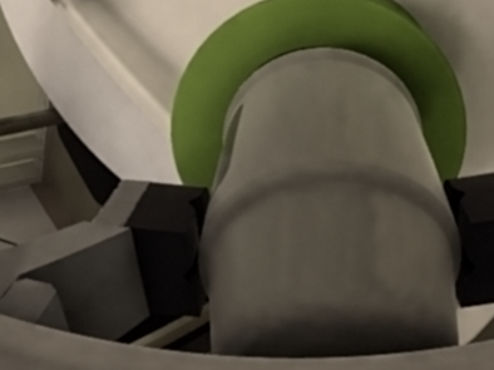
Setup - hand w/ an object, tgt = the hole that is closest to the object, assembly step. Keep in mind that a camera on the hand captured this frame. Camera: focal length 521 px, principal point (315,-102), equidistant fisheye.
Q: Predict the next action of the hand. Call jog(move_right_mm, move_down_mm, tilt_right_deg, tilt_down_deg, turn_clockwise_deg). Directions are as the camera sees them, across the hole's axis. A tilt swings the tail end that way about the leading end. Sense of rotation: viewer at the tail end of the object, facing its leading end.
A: jog(-0.8, 1.4, -1, -12, 0)
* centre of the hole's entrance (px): (319,138)
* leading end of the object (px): (322,139)
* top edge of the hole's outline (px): (319,46)
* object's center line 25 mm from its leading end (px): (325,192)
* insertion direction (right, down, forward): [0.00, 0.23, 0.97]
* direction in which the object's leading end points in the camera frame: [-0.01, 0.03, 1.00]
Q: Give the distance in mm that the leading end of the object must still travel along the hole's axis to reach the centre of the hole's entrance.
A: Hard to tell when looking along the axis: roughly 1 to 15 mm. A side view would help.
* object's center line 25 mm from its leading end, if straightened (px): (324,168)
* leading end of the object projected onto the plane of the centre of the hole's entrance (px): (322,133)
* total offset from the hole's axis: 1.6 mm
